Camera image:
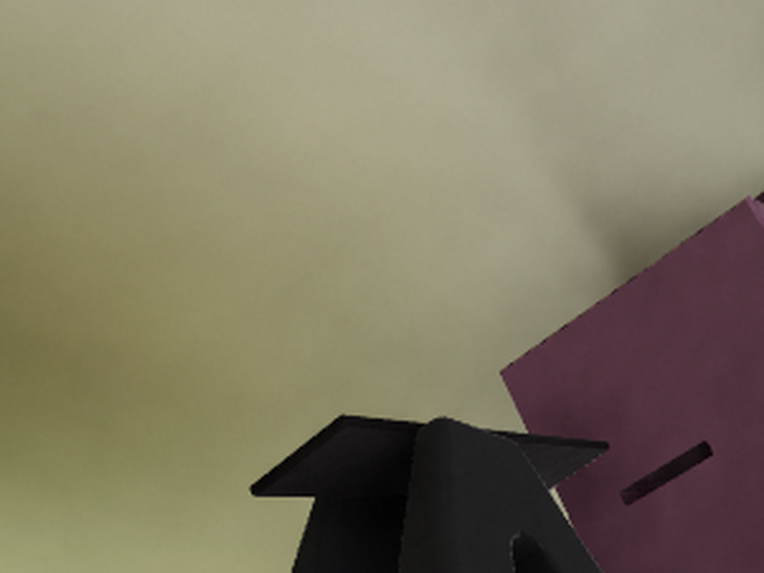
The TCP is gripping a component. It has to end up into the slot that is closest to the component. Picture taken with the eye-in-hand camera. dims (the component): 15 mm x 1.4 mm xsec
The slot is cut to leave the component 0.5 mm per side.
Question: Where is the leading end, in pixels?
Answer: (570, 471)

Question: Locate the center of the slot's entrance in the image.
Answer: (665, 473)

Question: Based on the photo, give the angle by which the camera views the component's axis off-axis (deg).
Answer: 29

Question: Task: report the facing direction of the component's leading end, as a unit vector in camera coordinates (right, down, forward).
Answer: [0.55, 0.11, 0.83]

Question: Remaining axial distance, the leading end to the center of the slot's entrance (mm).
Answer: 8.6 mm

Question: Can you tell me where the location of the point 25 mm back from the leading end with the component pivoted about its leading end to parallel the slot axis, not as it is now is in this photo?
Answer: (475, 470)

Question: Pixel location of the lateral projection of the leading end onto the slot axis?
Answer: (639, 473)

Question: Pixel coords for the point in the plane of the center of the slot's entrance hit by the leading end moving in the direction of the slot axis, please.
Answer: (598, 471)

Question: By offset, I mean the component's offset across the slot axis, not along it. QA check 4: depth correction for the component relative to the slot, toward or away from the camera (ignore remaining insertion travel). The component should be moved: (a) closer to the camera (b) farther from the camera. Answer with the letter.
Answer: a

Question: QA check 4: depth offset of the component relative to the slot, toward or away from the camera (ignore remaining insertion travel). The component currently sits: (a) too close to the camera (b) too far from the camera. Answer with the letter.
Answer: b

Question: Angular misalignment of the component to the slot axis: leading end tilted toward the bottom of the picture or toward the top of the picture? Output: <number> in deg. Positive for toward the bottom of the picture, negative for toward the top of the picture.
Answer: 1

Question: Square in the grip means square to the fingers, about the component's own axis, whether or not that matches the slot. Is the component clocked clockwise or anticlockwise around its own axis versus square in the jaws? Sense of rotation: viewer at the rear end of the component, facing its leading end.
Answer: anticlockwise

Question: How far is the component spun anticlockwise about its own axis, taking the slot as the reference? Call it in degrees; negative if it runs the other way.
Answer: 2

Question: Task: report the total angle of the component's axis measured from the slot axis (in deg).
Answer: 1

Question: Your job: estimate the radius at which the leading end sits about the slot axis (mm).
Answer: 11.1
